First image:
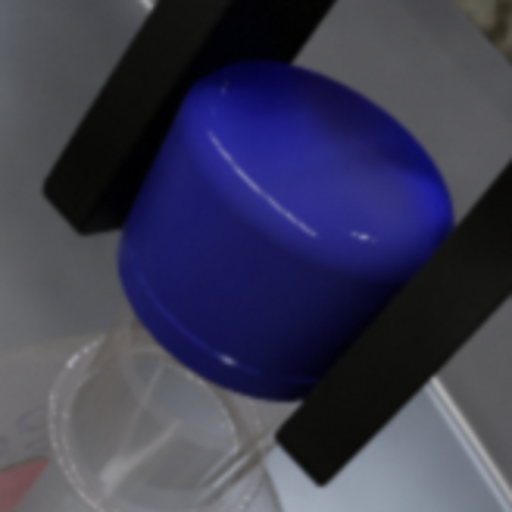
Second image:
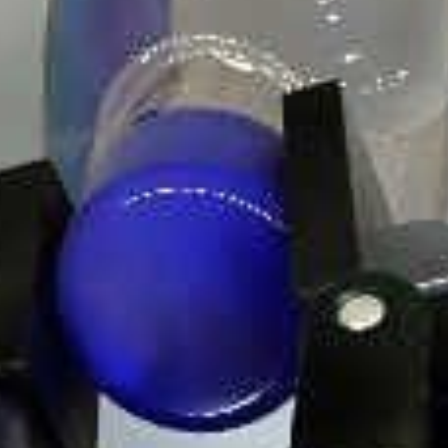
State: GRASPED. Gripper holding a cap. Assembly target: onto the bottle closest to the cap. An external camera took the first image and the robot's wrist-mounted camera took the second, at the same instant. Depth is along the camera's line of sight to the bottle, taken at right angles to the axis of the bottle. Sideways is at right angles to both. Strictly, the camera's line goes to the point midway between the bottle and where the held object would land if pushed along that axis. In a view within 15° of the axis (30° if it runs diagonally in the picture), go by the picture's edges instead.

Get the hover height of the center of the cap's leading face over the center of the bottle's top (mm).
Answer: 7 mm
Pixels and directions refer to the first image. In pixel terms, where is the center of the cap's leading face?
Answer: (245, 287)
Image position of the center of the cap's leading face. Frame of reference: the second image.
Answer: (205, 232)
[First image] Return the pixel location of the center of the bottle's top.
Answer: (218, 352)
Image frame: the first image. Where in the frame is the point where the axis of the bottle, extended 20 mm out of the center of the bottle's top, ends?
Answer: (293, 249)
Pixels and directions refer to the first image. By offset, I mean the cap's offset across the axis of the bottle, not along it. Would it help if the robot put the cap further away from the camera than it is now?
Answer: No
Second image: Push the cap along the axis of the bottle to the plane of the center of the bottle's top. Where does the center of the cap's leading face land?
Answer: (214, 216)
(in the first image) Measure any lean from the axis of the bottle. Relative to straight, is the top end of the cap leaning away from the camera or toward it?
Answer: It leans 6 degrees away from the camera.
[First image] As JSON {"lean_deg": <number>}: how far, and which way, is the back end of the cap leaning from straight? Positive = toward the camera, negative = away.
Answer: {"lean_deg": -6}
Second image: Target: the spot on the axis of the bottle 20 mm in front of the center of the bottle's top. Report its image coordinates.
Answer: (152, 239)
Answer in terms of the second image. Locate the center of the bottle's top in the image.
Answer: (183, 191)
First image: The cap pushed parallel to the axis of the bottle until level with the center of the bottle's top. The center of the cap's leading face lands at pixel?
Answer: (223, 319)
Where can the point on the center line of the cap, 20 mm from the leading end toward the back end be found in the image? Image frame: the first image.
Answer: (327, 157)
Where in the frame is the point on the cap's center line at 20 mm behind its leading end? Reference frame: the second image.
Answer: (190, 300)
